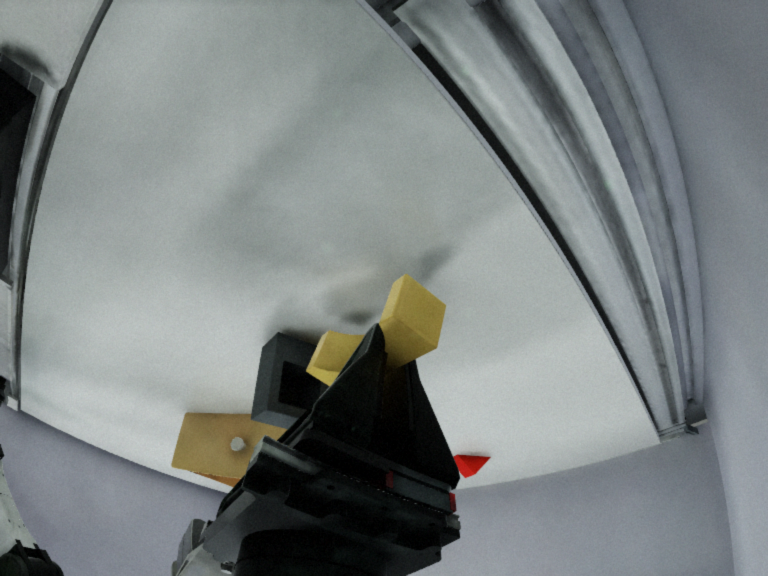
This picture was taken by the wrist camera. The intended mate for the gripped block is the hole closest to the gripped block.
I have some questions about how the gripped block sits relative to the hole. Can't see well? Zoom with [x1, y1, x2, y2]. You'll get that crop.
[220, 250, 470, 500]
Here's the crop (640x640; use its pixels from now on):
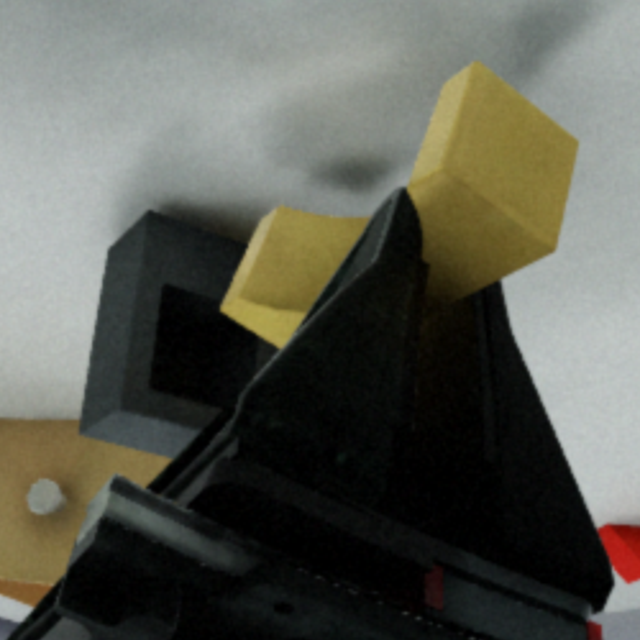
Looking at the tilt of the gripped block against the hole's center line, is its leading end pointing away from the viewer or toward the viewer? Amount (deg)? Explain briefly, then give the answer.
If it were straight, the gripped block would be seen about 37° from end-on
It's seen about 35° from end-on
Its back end leans 37 - 35 = 2° toward the viewer, so its leading end points away from the viewer
So: 2° away
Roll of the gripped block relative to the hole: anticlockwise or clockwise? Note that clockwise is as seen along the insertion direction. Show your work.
Across its leading end, its midline runs from (239, 263) to (331, 323)
Matched to the hole, that would run from (235, 278) to (334, 309)
So it's rolled about 17° clockwise
So: Clockwise
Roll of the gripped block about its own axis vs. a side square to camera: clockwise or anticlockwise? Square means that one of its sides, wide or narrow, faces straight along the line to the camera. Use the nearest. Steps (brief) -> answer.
Across its leading end, its midline runs from (239, 263) to (331, 323)
Square to the camera, that would run from (256, 245) to (316, 343)
So it's rolled about 31° anticlockwise
So: Anticlockwise
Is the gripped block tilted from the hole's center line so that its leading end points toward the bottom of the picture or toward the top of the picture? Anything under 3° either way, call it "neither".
neither
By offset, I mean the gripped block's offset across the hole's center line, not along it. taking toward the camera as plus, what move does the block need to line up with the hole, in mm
+8.7 mm
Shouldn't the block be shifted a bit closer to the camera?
Yes
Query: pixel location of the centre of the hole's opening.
(206, 349)
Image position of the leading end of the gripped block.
(286, 294)
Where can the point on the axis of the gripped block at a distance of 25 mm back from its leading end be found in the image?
(348, 256)
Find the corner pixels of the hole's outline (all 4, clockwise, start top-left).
(162, 282), (260, 313), (251, 416), (148, 388)
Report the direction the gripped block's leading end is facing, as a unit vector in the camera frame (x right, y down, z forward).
[-0.59, 0.44, 0.67]
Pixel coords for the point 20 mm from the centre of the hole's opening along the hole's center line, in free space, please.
(247, 323)
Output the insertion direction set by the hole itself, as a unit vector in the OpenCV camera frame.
[-0.60, 0.47, 0.65]
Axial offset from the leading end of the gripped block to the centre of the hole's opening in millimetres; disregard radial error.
25.8 mm
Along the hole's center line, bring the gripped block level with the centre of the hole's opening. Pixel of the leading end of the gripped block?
(230, 329)
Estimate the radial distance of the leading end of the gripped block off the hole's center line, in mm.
8.8
